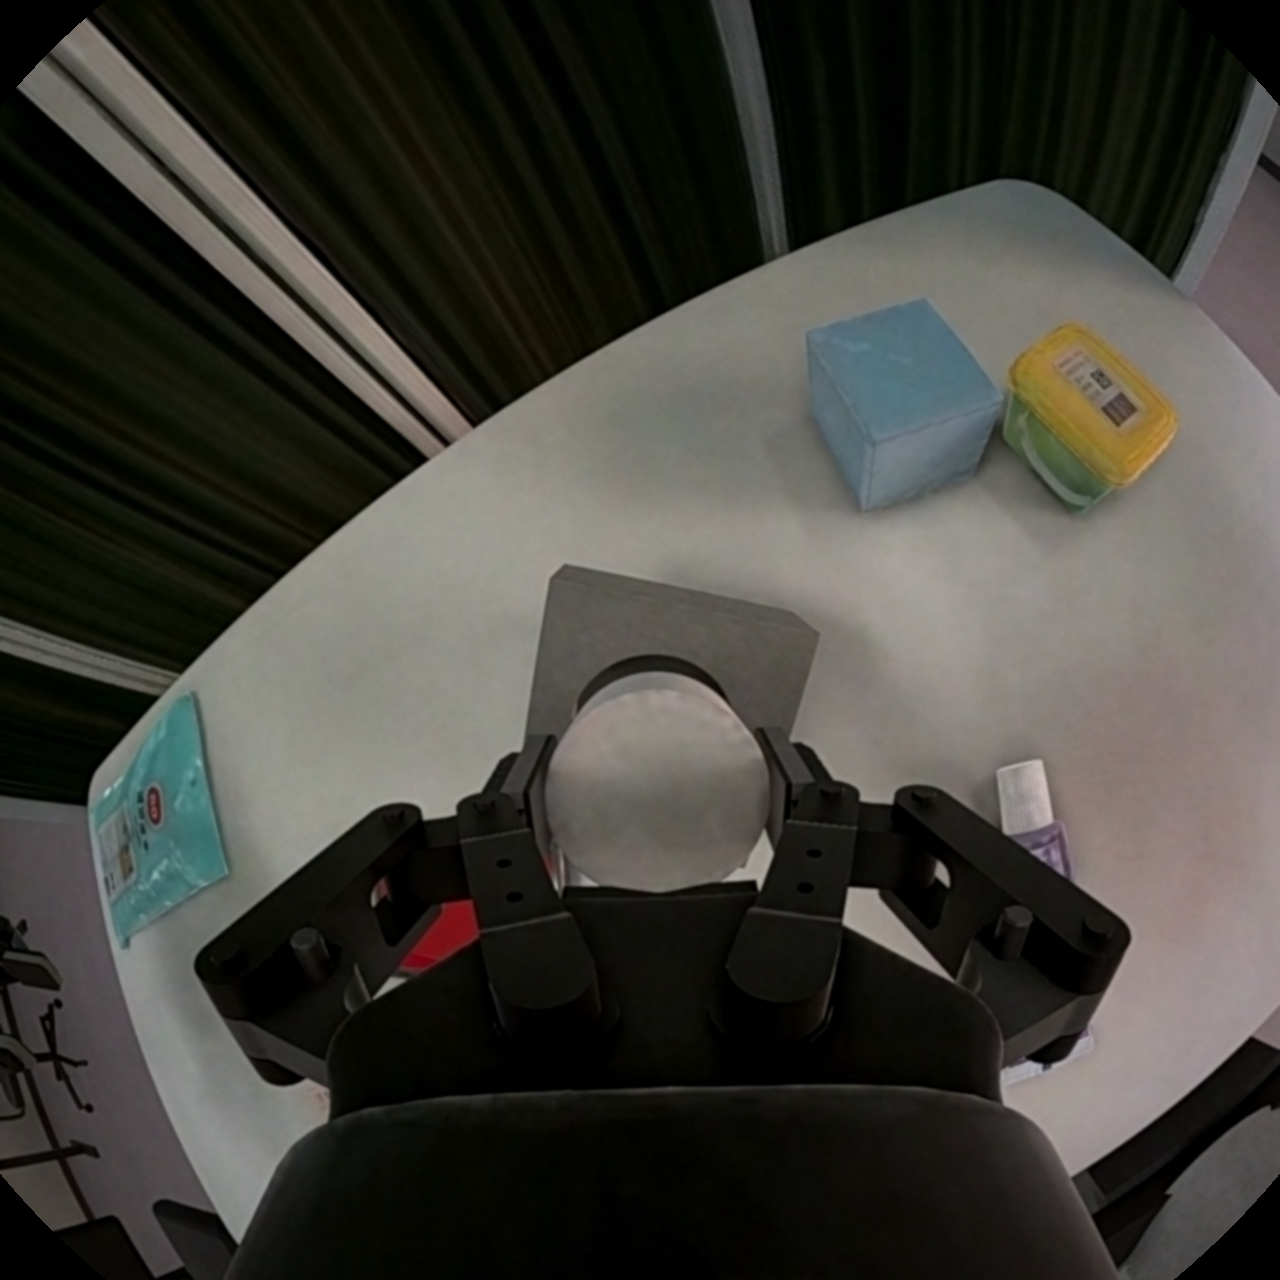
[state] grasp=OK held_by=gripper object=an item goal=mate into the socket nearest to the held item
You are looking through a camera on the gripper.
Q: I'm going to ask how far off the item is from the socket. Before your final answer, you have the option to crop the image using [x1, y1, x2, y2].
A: [470, 530, 810, 870]
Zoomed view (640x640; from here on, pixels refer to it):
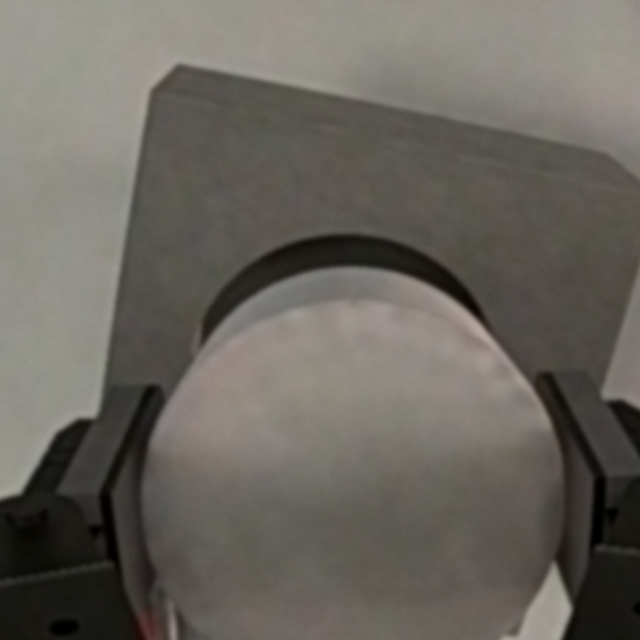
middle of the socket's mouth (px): x=344, y=382
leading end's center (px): x=349, y=435
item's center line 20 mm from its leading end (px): x=351, y=472
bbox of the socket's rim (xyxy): [189, 233, 498, 515]
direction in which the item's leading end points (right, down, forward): [0.01, -0.06, 1.00]
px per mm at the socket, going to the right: 5.3
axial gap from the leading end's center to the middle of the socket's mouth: 34.3 mm
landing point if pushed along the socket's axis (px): x=344, y=353
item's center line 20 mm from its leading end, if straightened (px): x=353, y=498
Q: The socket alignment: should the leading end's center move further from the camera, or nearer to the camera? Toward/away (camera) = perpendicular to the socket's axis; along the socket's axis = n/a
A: further
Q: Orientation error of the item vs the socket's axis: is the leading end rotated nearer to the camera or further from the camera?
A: further
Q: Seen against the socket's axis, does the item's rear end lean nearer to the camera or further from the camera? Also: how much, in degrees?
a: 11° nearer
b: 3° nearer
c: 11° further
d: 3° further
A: a
